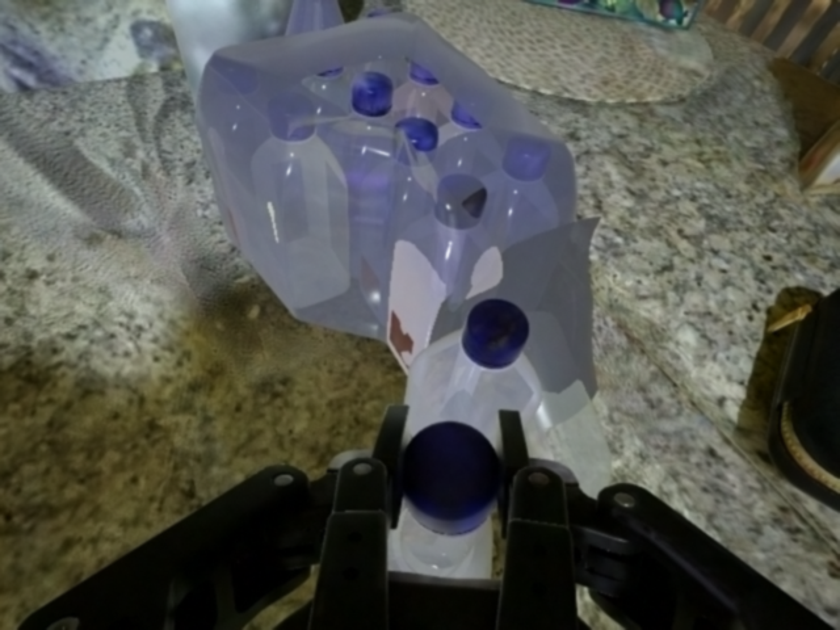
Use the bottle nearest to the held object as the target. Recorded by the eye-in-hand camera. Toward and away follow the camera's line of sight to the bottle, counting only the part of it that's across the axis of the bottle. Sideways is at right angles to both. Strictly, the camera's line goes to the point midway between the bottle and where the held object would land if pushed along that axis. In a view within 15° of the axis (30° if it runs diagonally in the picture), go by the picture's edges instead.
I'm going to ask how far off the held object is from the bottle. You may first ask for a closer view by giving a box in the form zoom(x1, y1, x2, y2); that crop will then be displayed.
zoom(320, 400, 530, 610)
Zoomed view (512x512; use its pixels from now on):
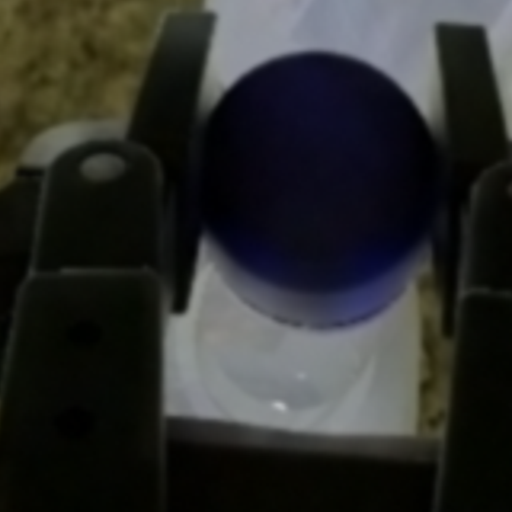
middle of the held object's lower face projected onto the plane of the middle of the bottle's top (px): x=293, y=261
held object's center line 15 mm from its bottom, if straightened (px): x=335, y=173
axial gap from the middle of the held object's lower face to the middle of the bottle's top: 22.7 mm
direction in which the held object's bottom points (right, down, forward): [0.06, 0.62, 0.78]
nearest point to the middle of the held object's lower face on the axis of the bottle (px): x=315, y=265
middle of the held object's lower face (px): x=316, y=212
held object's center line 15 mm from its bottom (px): x=315, y=171
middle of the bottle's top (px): x=291, y=309
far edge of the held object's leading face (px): x=365, y=114
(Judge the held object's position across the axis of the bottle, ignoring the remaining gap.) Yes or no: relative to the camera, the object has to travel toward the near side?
Yes
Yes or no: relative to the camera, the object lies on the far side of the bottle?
Yes
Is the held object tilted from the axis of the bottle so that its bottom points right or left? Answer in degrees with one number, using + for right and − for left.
9
